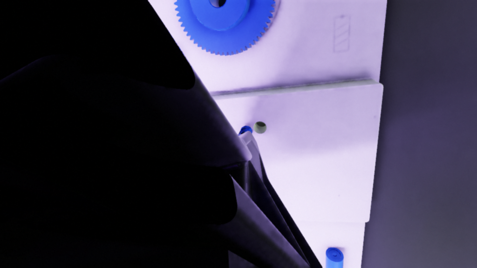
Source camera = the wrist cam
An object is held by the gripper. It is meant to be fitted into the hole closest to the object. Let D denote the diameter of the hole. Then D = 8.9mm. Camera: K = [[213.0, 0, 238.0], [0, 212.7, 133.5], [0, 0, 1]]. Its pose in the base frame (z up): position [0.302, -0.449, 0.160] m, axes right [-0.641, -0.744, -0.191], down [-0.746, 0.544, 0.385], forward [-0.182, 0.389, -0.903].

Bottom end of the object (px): (246, 130)
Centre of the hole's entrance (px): (260, 127)
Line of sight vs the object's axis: 23.9°
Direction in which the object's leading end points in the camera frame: [0.19, -0.39, 0.90]
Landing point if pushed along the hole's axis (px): (247, 129)
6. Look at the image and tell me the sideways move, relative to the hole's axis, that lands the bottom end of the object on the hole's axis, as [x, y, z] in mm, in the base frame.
[-4.5, -7.8, 0.0]
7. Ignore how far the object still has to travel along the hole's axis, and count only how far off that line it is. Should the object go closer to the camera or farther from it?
Closer
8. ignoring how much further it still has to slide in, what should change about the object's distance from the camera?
make it closer
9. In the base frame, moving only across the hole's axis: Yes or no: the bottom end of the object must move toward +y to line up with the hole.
No
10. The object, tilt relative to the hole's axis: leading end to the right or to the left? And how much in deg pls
Can't tell exactly from this view: somewhere between 23.0° left and 30.0° right. A closer look or another angle would help.
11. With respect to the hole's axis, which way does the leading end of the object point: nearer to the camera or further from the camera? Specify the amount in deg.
Hard to tell from this view: probably between 12.0° nearer and 41.0° further. I'd look again from closer, or from another side.
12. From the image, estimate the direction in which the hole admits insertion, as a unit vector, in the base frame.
[0.00, 0.00, -1.00]
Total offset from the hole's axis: 9 mm
